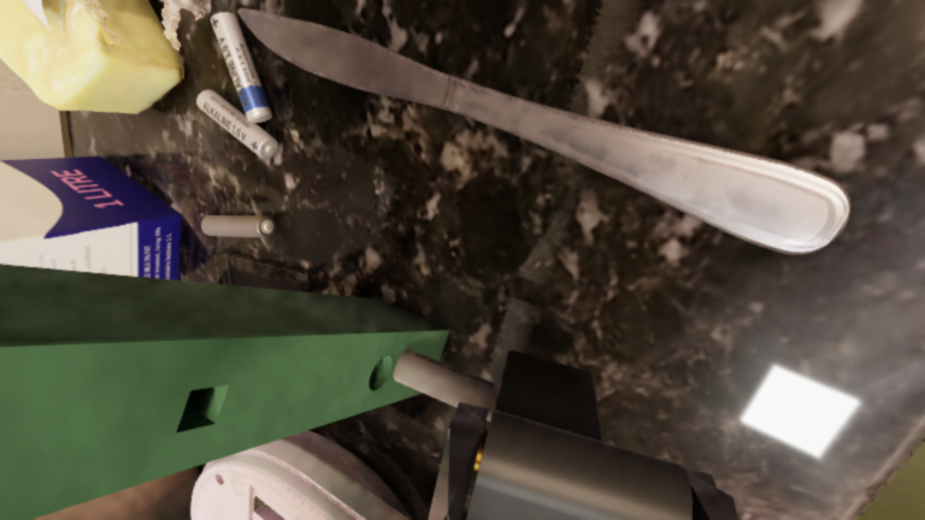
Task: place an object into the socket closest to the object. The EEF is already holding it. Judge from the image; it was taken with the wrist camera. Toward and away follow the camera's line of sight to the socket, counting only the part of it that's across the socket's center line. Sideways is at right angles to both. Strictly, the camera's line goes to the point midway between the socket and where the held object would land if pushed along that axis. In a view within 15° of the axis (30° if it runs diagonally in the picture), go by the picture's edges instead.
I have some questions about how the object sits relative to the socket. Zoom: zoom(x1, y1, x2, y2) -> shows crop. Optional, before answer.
zoom(320, 260, 540, 480)
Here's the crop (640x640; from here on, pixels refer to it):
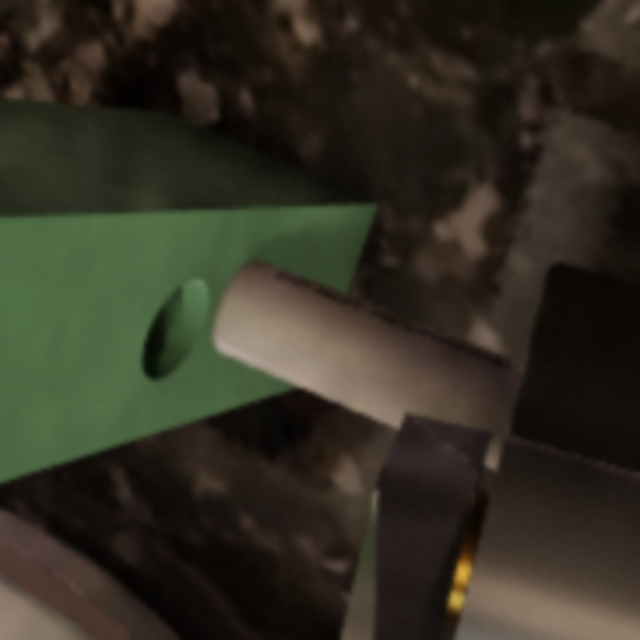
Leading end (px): (235, 303)
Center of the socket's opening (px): (176, 329)
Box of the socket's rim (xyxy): [142, 280, 208, 379]
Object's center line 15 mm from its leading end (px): (360, 355)
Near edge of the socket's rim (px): (153, 319)
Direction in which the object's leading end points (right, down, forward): [-0.90, -0.27, 0.35]
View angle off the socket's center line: 63°
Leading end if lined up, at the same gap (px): (214, 348)
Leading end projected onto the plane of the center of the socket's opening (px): (197, 285)

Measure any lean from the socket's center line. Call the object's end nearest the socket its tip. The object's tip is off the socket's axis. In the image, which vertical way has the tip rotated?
Down
